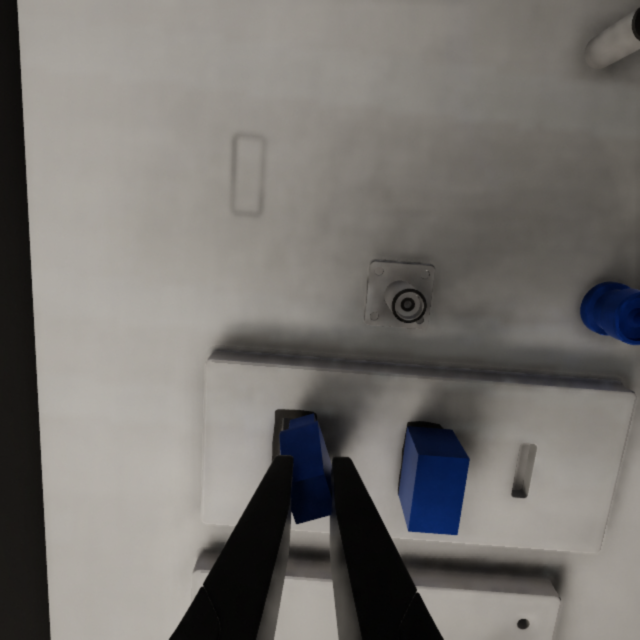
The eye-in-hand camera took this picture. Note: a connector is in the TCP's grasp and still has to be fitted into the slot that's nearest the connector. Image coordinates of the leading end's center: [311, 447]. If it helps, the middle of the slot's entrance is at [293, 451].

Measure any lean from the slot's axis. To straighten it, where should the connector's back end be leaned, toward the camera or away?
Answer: It should be leaned away from the camera.
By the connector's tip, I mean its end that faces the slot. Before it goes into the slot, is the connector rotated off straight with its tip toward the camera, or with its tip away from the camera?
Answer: It's rotated with its tip away from the camera.
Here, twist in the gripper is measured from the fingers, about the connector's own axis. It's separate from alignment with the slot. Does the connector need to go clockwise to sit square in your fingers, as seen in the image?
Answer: Yes
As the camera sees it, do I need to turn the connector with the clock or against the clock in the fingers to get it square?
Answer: with
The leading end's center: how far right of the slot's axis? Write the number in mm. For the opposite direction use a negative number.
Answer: 5.0
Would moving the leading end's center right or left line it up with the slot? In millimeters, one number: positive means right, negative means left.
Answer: -5.0
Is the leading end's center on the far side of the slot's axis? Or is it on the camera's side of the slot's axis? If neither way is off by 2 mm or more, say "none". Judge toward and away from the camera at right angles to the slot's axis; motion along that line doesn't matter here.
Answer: Camera's side
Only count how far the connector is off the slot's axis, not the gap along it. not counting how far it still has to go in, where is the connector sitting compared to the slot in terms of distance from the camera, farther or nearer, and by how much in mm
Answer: nearer, 3.3 mm
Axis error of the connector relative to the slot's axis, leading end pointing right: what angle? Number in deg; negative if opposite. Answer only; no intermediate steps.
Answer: -0.4
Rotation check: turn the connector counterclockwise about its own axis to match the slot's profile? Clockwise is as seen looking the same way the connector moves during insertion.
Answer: No
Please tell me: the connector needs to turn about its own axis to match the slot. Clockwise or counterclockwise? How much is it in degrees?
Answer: Clockwise, 21.2°
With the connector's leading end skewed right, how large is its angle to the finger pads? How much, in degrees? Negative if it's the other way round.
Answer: 0.5
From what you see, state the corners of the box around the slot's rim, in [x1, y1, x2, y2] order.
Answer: [277, 417, 309, 483]
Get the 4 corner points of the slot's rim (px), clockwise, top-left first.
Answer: [281, 417], [309, 419], [304, 483], [277, 481]
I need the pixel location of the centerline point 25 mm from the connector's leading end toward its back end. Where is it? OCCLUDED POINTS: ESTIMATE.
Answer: [310, 497]
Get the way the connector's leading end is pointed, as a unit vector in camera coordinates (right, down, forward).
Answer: [0.00, -0.17, 0.99]
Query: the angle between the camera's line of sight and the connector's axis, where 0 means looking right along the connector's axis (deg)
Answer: 25.0°
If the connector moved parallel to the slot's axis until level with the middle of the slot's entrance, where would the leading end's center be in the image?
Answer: [312, 441]
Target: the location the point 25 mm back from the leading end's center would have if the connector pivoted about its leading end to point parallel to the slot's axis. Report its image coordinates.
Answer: [308, 502]
